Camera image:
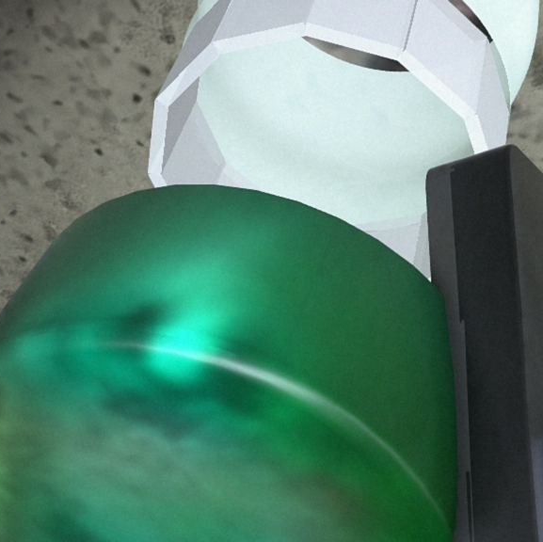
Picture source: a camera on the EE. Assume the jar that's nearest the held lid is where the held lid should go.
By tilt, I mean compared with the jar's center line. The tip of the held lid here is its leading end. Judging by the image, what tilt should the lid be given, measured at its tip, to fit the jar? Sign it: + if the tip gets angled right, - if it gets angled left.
-6°
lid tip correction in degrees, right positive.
-6
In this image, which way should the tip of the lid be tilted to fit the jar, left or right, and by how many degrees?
Left, 6 degrees
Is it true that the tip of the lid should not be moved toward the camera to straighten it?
No
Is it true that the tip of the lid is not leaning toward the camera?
Yes
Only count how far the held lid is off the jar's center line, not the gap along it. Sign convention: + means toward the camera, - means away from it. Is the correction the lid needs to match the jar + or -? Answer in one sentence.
The correction is +.
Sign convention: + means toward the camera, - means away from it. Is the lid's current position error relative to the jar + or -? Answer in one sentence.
The error is -.
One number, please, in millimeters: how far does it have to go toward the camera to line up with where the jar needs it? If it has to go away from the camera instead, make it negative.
+1.9 mm
